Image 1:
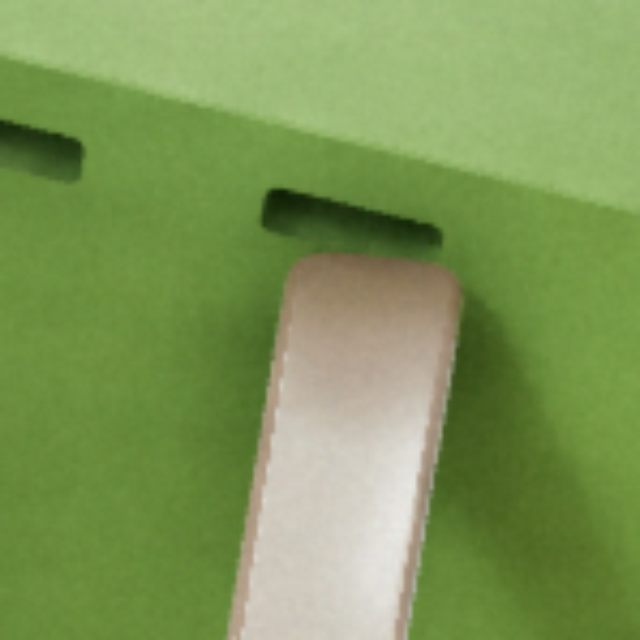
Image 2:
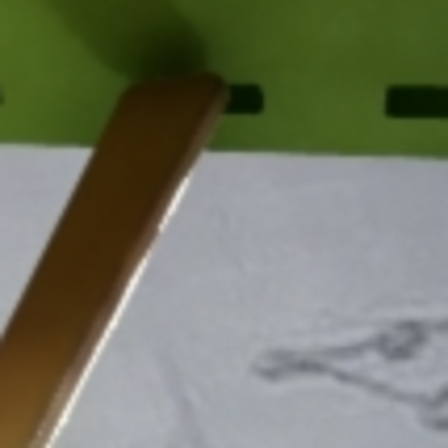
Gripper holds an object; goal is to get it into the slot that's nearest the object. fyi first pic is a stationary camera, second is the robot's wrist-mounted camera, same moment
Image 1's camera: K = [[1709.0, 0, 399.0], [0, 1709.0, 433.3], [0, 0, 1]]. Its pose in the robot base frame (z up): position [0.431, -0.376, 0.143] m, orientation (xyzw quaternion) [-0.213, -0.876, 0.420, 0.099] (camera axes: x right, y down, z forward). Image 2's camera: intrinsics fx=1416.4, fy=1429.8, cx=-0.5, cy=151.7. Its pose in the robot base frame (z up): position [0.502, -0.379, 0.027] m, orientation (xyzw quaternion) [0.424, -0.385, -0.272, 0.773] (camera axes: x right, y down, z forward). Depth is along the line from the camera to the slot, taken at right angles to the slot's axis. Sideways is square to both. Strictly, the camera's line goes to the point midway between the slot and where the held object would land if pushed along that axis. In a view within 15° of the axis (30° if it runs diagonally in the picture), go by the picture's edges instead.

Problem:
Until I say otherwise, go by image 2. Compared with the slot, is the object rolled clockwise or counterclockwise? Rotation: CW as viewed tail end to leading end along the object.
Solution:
counterclockwise
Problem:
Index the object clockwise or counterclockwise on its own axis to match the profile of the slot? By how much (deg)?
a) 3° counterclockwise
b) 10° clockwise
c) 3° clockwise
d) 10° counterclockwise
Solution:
b
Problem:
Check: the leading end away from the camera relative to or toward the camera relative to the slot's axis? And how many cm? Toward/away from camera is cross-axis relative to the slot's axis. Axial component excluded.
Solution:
toward, 0.05 cm
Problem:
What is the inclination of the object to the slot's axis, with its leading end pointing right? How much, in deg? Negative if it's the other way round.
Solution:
-1
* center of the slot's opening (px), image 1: [351, 228]
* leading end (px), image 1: [378, 271]
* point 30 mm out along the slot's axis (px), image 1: [296, 525]
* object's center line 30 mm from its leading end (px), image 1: [329, 565]
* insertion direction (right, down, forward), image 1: [0.08, -0.63, 0.78]
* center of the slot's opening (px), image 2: [205, 98]
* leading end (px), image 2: [179, 85]
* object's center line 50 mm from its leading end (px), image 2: [29, 382]
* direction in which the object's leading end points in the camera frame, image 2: [0.33, -0.49, 0.80]
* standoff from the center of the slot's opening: 0.12 cm
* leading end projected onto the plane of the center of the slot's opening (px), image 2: [182, 80]
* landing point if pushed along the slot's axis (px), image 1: [379, 261]
